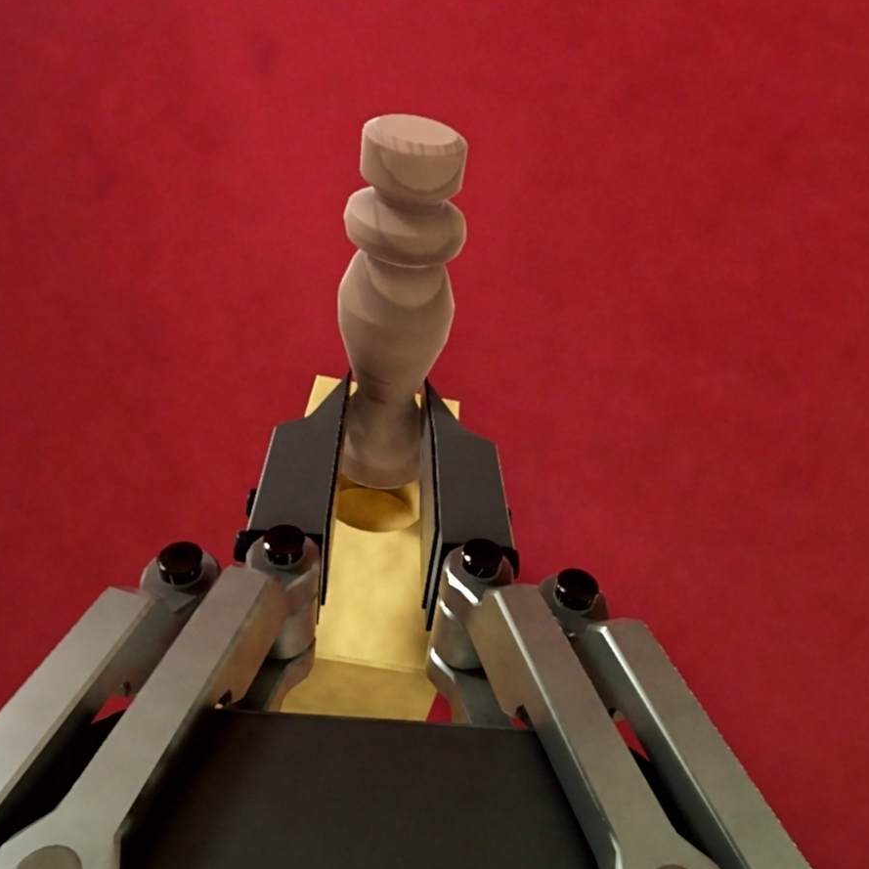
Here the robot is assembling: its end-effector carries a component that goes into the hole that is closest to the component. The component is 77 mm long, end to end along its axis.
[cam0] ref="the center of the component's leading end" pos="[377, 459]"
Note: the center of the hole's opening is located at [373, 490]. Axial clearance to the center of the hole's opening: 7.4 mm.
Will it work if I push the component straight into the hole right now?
Not yet. Move the component 3 mm closer to the camera. Then slide it straight in.
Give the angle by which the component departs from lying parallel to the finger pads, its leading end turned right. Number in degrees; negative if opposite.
-3
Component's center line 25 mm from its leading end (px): [392, 377]
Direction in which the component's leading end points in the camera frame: [-0.17, 0.76, 0.63]
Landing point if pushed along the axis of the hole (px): [373, 479]
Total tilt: 1°
